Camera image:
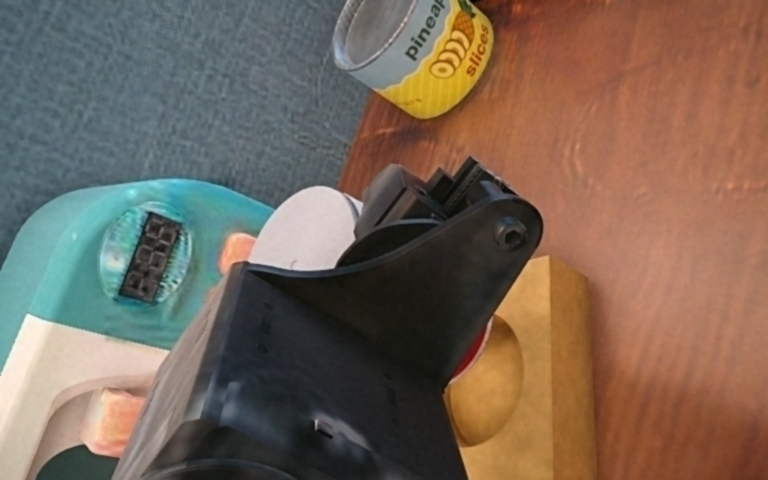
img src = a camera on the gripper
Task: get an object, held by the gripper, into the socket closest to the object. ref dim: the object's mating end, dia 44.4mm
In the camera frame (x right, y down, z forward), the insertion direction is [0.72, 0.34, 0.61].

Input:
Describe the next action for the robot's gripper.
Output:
Tilt the object's tail end 5 degrees further from the camera, pivoting on its leading end. Shift the object 14.6 mm toward the bottom of the picture and 9.0 mm further from the camera. Then push it straight in.
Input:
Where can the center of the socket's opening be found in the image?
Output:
(465, 375)
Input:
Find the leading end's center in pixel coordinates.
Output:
(436, 319)
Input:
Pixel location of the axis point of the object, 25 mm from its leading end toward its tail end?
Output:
(384, 300)
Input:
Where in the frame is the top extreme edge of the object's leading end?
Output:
(457, 255)
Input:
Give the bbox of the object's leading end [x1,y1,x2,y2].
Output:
[385, 254, 494, 388]
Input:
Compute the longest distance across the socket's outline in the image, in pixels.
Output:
140 px
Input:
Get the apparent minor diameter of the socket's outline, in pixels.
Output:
105 px
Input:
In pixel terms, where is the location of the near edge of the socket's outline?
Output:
(519, 396)
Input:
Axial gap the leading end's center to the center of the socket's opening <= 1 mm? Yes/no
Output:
no
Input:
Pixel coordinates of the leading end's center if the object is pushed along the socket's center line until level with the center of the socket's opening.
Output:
(496, 343)
